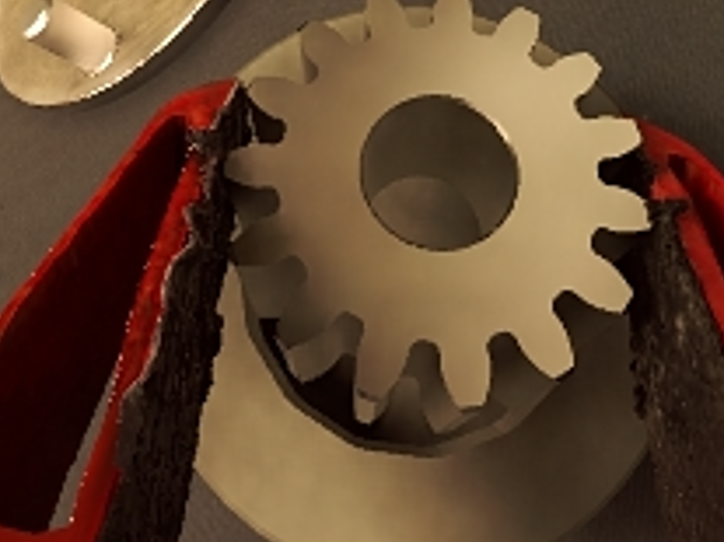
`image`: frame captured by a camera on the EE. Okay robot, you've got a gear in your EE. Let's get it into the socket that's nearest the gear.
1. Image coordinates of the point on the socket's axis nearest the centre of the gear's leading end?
(420, 243)

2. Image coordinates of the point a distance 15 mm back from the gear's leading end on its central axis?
(430, 200)

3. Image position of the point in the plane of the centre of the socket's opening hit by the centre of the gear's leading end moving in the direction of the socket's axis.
(416, 249)

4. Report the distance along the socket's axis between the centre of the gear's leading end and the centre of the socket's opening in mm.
Unclear from nearly end-on: roughly 4 to 17 mm. A side view would help.

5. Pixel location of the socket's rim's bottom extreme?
(417, 458)

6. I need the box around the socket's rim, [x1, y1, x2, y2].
[238, 85, 589, 456]

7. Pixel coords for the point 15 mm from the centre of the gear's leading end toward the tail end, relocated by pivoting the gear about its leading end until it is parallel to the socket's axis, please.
(426, 218)

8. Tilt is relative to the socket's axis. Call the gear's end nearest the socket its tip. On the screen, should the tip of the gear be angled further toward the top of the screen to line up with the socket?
Yes

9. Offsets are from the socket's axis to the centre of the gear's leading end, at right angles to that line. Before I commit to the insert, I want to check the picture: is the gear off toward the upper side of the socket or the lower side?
It's off toward the upper side in the picture.

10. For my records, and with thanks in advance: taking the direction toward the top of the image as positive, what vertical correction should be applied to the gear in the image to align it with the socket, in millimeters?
-1 mm

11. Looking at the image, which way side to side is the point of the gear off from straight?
Left

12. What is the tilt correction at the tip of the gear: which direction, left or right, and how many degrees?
Right, 2°

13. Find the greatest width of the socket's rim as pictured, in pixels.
371 px

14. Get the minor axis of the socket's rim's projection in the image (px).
349 px

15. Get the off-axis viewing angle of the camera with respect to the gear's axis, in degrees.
15°

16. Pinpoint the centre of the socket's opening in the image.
(416, 254)

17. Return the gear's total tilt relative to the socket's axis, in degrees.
7°
